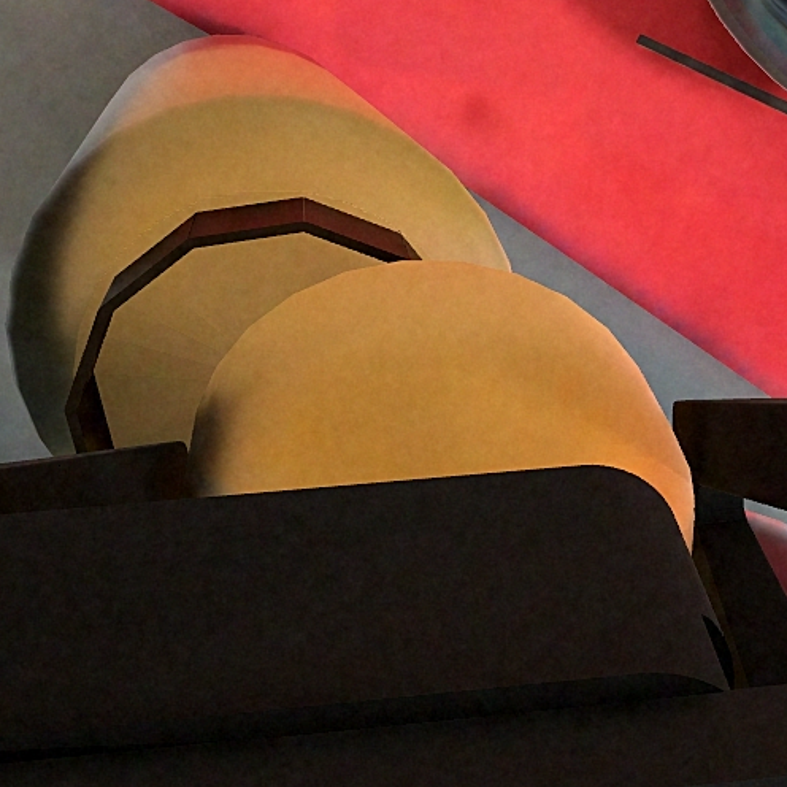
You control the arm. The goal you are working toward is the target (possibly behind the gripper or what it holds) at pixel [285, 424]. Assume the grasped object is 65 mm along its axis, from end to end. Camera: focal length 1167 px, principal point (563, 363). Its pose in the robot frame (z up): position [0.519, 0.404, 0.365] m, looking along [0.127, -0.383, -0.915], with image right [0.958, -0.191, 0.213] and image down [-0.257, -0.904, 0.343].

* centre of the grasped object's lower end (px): (433, 475)
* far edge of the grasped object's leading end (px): (453, 654)
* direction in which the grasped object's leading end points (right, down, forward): [-0.13, -0.47, 0.87]
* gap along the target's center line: 10.5 mm
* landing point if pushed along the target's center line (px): (425, 443)

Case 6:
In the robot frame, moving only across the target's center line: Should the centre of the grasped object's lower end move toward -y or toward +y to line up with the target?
+y

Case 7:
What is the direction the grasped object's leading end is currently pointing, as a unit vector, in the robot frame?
[0.11, 0.12, -0.99]

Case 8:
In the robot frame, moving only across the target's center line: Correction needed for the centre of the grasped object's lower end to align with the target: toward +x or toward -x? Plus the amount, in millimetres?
-x, 17.3 mm

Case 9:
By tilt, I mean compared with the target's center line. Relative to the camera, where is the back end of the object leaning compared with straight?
Away from the camera

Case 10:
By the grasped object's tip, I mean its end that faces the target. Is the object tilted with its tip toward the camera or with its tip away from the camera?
It's tilted 8° with its tip toward the camera.

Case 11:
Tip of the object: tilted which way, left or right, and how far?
5° to the right

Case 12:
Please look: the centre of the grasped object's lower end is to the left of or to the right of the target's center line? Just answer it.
right

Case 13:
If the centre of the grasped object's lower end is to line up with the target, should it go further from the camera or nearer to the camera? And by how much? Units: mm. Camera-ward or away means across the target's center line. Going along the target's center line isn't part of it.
nearer, 5.6 mm

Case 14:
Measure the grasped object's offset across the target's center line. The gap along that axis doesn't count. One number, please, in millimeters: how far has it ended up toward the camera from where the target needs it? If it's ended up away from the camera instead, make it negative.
-5.6 mm

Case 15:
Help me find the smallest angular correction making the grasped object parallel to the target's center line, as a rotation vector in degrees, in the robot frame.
[-7, 6, 0]
